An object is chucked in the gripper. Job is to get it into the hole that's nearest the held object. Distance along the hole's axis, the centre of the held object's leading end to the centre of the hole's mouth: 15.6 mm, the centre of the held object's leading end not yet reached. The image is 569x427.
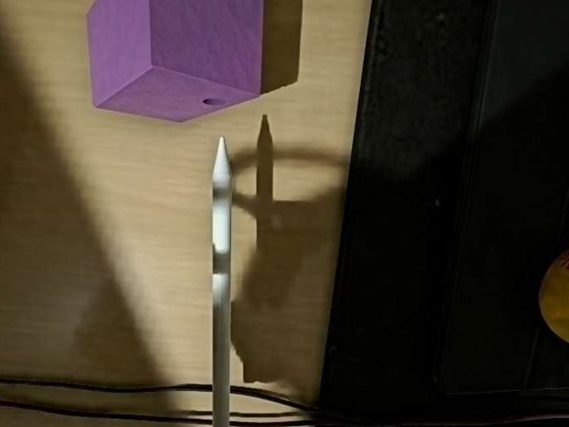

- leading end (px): (222, 136)
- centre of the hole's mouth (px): (214, 102)
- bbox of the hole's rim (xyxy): [202, 98, 226, 105]
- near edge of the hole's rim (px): (214, 98)
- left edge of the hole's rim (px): (202, 101)
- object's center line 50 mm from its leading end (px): (221, 247)
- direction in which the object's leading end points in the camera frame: [0.01, -0.99, -0.17]
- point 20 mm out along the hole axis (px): (214, 148)
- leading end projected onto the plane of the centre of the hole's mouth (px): (222, 98)
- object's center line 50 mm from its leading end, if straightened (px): (221, 246)

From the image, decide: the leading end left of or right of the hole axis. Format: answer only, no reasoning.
right

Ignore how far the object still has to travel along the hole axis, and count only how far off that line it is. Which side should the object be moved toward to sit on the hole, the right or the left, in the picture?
left

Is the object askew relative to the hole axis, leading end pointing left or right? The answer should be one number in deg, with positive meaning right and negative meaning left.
0

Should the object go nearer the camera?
No

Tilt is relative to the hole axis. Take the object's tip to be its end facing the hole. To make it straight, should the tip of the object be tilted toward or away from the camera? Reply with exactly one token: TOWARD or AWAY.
TOWARD
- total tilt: 4°
